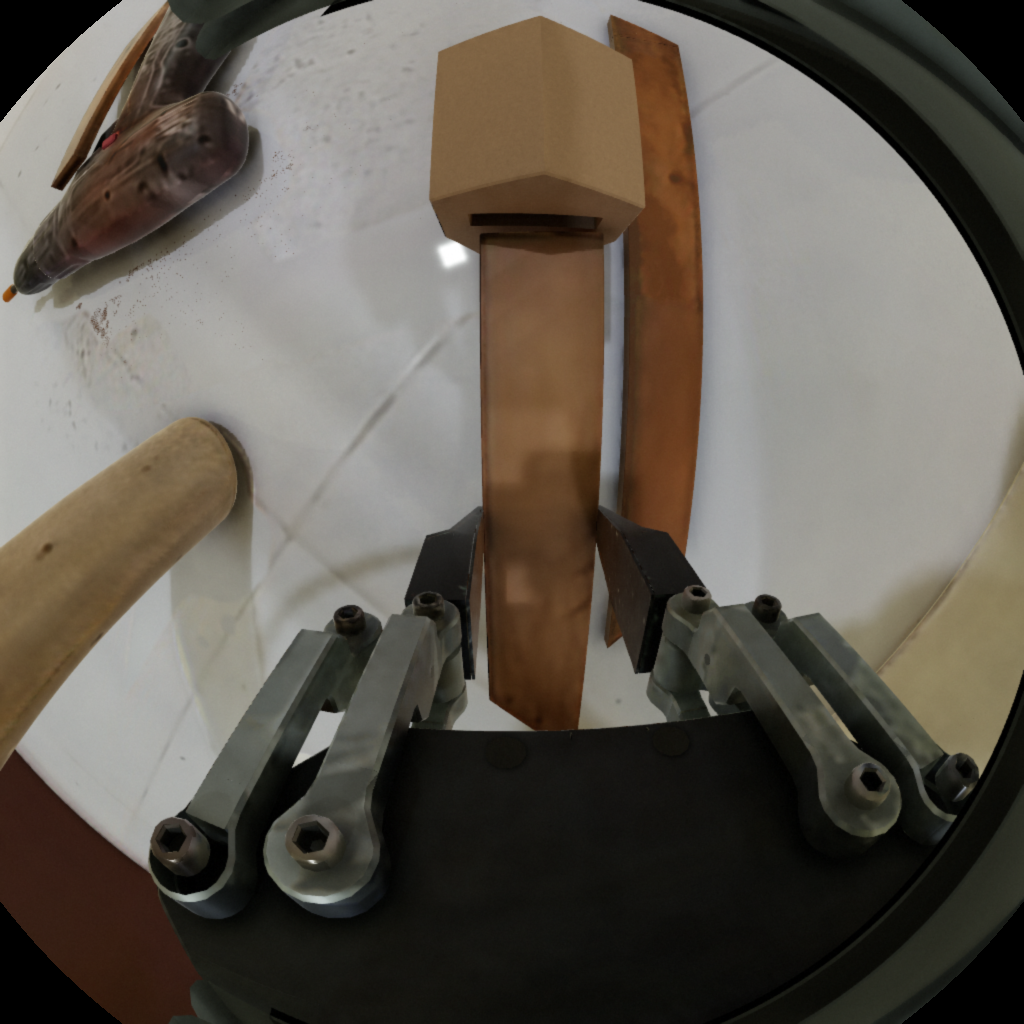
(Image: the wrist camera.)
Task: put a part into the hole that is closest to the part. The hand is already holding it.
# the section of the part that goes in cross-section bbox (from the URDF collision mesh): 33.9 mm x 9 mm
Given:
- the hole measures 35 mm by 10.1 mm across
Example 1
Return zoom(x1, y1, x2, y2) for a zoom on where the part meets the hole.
zoom(240, 180, 760, 700)
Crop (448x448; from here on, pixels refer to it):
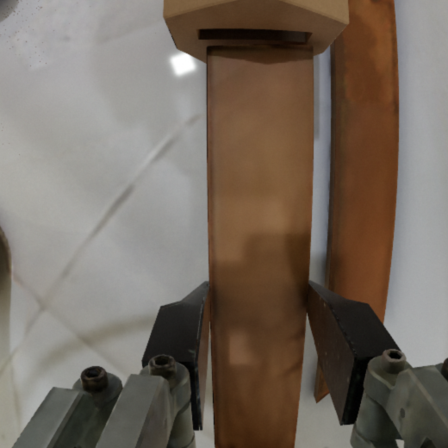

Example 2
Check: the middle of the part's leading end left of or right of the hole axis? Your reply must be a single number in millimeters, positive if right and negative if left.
1.7

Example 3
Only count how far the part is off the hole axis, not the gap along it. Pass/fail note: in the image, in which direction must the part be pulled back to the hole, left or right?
Left

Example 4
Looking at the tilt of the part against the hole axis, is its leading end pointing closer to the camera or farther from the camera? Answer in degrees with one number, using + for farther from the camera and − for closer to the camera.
-1

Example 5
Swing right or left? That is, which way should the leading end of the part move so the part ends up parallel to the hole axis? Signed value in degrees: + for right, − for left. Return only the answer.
0

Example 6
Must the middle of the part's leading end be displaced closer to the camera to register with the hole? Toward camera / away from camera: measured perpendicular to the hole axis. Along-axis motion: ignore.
Yes

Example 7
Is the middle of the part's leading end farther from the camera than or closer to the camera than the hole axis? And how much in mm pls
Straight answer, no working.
Farther, 6.5 mm

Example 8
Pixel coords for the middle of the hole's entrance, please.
(254, 34)

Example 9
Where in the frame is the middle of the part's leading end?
(259, 46)

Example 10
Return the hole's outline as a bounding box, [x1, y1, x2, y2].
[196, 29, 313, 42]

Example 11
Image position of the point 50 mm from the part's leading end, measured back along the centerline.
(260, 193)

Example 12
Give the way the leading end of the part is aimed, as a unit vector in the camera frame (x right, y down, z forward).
[-0.01, -0.95, -0.32]

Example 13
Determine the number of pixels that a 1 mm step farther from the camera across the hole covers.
1.1

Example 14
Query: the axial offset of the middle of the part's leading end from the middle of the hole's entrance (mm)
1.9 mm

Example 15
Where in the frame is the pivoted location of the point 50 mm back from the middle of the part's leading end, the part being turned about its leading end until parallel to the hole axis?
(259, 194)

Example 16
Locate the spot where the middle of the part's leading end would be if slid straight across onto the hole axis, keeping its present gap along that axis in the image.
(254, 39)
